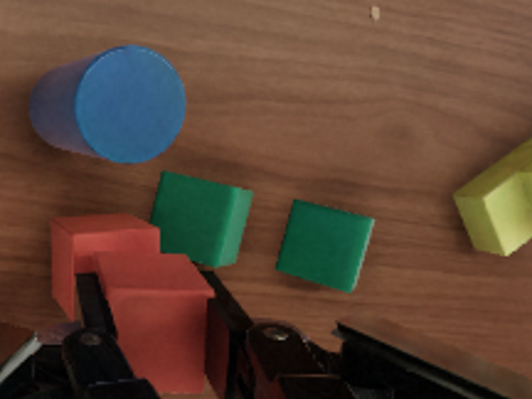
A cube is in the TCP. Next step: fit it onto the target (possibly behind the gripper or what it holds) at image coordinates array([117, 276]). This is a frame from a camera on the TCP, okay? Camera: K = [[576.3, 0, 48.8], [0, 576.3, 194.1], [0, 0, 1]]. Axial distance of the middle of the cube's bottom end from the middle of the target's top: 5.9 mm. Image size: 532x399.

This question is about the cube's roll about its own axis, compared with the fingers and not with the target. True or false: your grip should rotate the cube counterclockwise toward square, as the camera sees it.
True
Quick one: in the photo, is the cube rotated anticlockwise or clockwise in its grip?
It's rotated clockwise in its grip.
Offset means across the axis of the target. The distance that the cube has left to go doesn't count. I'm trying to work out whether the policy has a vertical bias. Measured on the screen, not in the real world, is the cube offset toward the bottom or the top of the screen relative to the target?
Bottom
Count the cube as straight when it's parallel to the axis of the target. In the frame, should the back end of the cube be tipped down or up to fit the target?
up
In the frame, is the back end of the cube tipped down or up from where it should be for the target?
down
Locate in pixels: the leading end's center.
[135, 297]
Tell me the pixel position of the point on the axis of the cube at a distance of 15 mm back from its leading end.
[144, 318]
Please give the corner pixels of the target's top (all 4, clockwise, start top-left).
[71, 233], [160, 227], [160, 316], [73, 326]
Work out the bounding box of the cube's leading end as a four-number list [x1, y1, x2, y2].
[86, 249, 186, 342]
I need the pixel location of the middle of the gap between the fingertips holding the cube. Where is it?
[141, 301]
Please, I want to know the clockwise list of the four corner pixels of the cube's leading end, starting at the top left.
[92, 249], [186, 253], [176, 342], [86, 339]
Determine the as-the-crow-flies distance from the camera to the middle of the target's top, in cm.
18.7 cm
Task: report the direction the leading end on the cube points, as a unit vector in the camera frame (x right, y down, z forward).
[-0.03, -0.23, 0.97]
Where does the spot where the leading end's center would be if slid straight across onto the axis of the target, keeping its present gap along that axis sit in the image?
[123, 281]
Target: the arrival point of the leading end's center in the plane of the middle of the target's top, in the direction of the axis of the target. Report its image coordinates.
[128, 291]
